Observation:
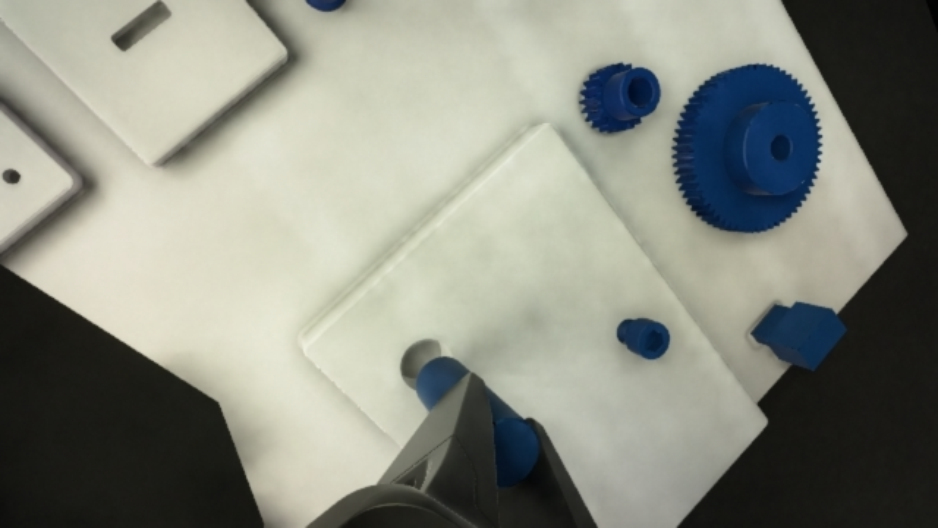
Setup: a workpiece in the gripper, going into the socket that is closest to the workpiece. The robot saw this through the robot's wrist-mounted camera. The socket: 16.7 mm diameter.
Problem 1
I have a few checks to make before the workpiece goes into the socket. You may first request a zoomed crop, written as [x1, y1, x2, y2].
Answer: [380, 310, 550, 480]
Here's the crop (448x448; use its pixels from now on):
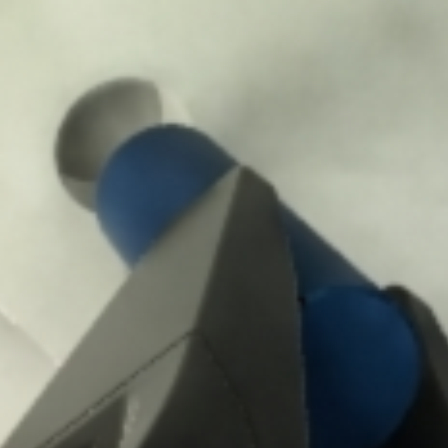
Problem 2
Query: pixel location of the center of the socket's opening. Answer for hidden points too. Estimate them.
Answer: x=125, y=147
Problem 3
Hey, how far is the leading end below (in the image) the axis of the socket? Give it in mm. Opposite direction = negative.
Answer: 1.6
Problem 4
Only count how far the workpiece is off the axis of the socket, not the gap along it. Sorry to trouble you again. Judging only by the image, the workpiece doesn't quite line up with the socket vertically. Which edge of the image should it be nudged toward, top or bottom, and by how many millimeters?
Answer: Top, 1.6 mm
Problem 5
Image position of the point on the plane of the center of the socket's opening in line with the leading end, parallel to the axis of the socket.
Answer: x=134, y=160
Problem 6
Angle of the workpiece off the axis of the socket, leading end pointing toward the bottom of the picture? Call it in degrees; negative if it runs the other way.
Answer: -1
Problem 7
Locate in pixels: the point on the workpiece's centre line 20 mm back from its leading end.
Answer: x=221, y=256
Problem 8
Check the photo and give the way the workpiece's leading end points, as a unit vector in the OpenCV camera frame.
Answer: [-0.33, -0.13, 0.93]
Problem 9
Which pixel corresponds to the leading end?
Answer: x=163, y=192
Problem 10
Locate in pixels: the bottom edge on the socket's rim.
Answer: x=125, y=216
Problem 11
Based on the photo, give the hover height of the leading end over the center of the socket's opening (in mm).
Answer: 12.8
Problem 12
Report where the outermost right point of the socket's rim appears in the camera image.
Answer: x=193, y=141
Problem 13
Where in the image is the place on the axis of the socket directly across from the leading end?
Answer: x=153, y=179
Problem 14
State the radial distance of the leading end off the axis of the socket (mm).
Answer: 1.9
